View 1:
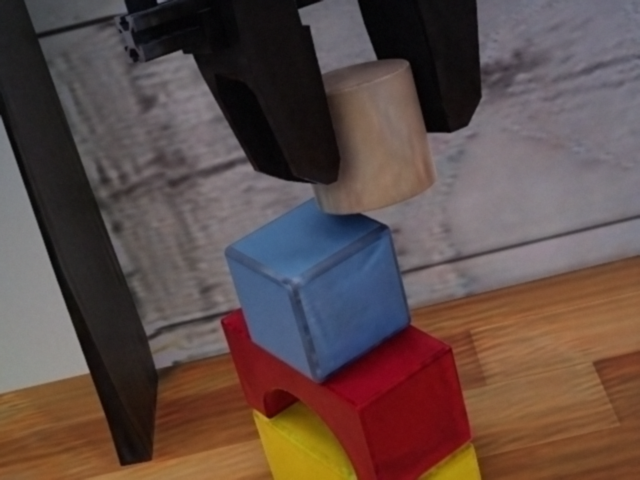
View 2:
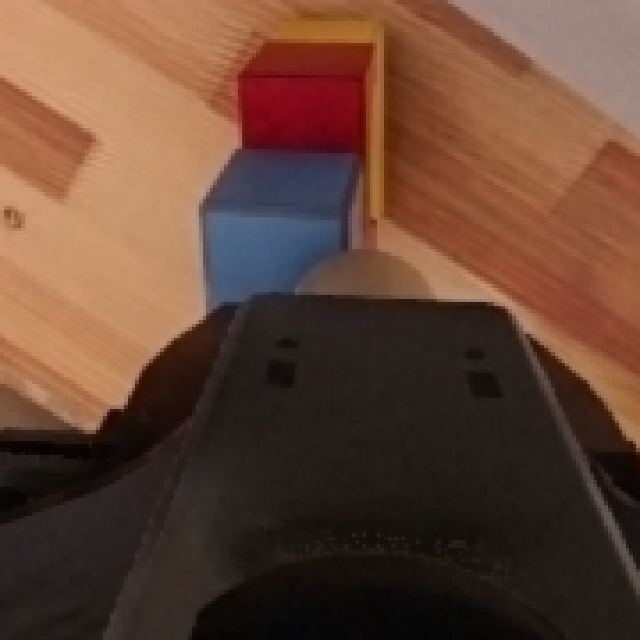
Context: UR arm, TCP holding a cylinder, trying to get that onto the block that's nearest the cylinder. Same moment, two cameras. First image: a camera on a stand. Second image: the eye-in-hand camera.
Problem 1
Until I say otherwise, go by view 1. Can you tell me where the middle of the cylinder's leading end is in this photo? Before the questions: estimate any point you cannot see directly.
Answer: (377, 193)

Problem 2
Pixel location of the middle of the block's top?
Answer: (304, 235)

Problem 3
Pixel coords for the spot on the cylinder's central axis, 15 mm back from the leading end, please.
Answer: (361, 133)

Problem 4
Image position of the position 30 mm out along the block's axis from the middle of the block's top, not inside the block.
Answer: (273, 123)

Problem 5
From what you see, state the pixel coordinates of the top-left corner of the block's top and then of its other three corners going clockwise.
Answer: (220, 247), (318, 191), (391, 223), (289, 285)

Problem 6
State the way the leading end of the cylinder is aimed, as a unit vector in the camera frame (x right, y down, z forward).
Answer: [0.25, 0.92, 0.28]

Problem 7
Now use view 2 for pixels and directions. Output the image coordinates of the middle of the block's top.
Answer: (274, 274)

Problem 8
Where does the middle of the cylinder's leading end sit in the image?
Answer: (364, 321)

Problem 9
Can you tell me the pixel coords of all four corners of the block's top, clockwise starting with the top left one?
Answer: (196, 204), (348, 212), (350, 344), (205, 332)

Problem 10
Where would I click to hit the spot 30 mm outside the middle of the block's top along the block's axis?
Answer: (235, 375)

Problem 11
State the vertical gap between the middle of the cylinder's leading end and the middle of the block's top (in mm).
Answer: 4.0

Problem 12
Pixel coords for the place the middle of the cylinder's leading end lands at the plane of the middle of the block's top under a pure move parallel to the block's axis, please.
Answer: (367, 309)

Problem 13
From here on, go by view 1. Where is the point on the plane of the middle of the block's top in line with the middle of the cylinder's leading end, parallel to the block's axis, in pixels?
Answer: (380, 207)

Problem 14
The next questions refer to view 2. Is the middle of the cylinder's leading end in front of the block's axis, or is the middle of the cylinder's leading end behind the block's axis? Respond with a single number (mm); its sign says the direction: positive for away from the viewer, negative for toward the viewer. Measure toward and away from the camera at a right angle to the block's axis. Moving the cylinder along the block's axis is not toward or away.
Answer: 1.4

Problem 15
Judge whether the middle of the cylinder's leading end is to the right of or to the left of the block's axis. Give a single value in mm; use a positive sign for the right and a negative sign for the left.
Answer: 19.6

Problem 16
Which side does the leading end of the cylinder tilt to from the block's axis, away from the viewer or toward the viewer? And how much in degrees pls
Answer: 13° away

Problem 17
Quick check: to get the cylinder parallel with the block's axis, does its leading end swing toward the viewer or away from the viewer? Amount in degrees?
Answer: 13° toward

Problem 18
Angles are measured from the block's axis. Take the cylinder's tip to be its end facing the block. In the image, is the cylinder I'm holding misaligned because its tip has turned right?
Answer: No

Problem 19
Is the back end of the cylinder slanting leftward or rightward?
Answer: It slants rightward.
